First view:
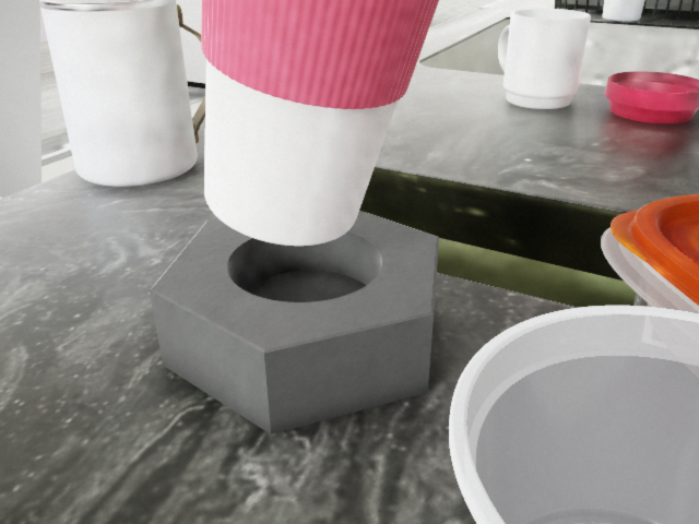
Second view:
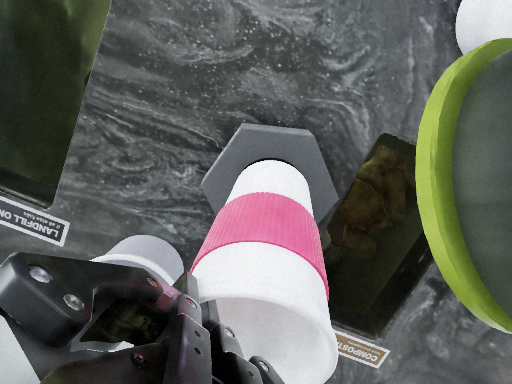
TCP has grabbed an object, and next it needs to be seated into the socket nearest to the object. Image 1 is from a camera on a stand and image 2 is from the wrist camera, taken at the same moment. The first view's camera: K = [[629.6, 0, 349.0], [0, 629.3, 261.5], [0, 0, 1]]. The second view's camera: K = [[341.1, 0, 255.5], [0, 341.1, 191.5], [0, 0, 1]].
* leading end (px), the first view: (281, 202)
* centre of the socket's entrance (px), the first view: (305, 260)
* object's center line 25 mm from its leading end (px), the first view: (290, 152)
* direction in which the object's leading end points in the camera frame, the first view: [-0.22, 0.78, 0.58]
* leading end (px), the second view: (271, 192)
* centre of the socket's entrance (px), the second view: (270, 192)
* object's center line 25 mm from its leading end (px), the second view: (269, 208)
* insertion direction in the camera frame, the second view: [0.00, -0.31, 0.95]
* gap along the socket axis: 29 mm
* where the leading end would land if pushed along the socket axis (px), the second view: (270, 183)
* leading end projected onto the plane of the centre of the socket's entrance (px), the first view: (285, 259)
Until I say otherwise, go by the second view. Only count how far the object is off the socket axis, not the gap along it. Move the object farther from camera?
Yes
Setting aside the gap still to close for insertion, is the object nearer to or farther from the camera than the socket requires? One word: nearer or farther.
nearer
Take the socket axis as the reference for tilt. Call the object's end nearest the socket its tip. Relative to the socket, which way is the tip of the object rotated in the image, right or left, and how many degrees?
Right, 8 degrees
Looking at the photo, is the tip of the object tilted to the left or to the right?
To the right.
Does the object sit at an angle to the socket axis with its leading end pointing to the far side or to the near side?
near side
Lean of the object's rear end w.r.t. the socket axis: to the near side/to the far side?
far side
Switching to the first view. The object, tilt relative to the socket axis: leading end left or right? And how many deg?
12 degrees left
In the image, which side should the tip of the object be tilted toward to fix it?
Right
